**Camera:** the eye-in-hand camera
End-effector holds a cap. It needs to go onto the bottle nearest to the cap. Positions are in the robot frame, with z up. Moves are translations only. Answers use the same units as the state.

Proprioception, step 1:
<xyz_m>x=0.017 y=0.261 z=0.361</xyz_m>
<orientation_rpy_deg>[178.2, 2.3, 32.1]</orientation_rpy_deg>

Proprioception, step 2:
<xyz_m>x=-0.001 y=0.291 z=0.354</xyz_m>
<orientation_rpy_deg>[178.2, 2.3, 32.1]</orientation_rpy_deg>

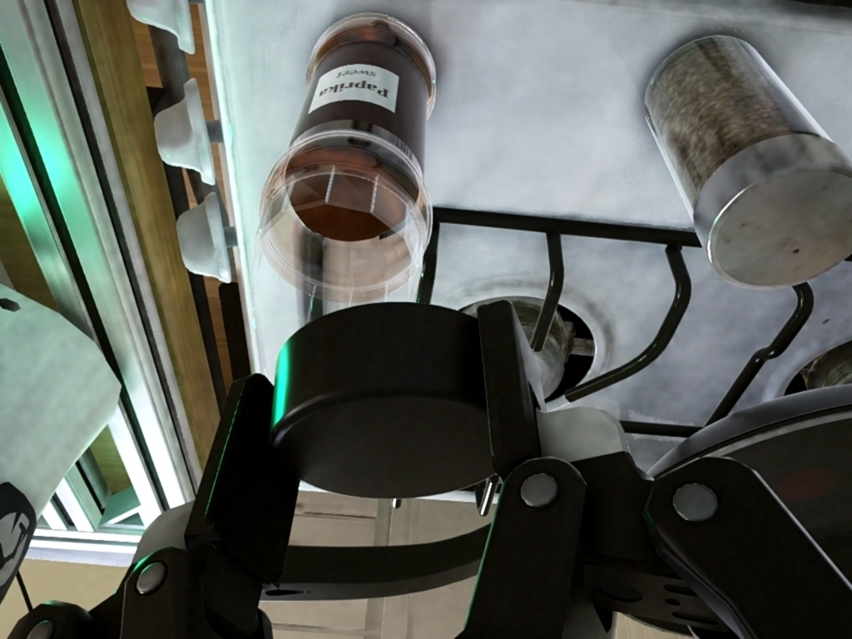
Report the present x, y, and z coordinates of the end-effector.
x=-0.001 y=0.291 z=0.354

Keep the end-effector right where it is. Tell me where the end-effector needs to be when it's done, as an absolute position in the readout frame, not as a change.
x=-0.001 y=0.291 z=0.354

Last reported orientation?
[178.2, 2.3, 32.1]
